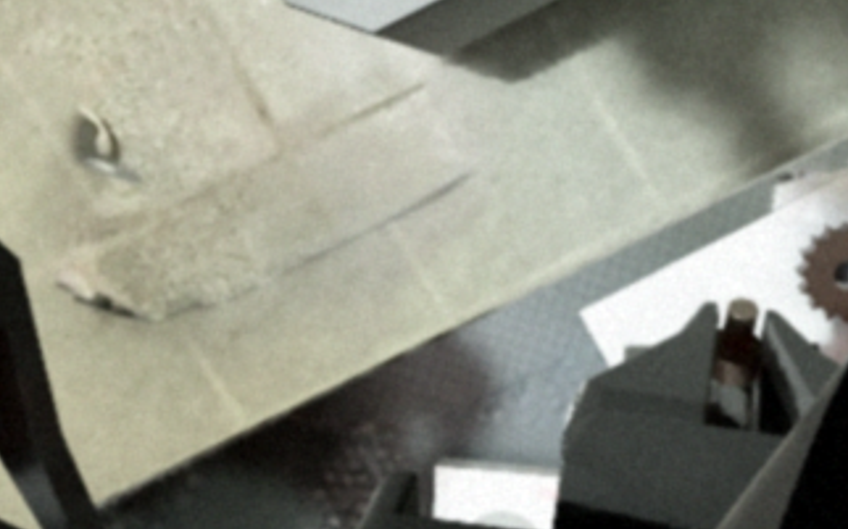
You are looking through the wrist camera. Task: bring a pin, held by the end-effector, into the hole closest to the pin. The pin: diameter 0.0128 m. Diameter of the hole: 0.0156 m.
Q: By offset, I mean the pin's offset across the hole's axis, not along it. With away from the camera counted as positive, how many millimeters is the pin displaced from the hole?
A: -3.2 mm

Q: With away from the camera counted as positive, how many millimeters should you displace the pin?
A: 3.2 mm
